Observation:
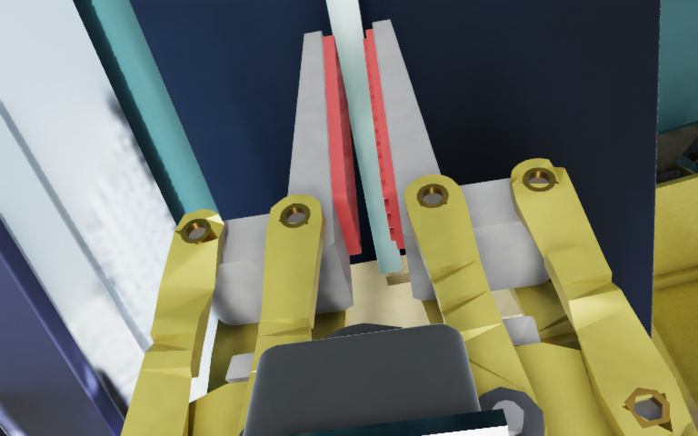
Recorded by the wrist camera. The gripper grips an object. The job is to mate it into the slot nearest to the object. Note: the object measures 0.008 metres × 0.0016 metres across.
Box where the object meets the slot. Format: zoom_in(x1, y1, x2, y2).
zoom_in(350, 200, 460, 310)
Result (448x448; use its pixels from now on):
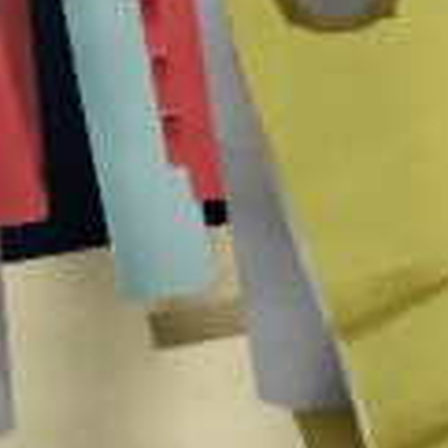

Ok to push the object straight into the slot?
No. Swing the object's rear end 6° left and 11° to the near side, pivoting on its leading end. Shift the object 2 mm right and 3 mm to the far side. Then guide it straight in.

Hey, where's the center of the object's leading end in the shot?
[168, 291]

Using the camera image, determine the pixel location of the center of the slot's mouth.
[203, 323]

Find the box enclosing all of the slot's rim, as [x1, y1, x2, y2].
[143, 294, 263, 352]

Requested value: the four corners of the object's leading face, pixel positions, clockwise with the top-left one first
[121, 290], [214, 278], [215, 291], [122, 303]

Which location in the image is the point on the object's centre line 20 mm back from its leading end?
[137, 116]

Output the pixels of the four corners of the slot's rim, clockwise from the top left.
[143, 314], [257, 294], [263, 332], [148, 352]

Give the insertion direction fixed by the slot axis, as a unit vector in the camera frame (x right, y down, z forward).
[0.23, 0.60, 0.77]

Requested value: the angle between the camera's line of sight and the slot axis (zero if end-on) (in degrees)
33

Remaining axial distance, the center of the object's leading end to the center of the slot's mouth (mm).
11 mm

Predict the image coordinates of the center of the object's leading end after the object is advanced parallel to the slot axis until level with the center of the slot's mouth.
[190, 356]

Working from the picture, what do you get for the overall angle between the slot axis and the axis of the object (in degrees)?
13
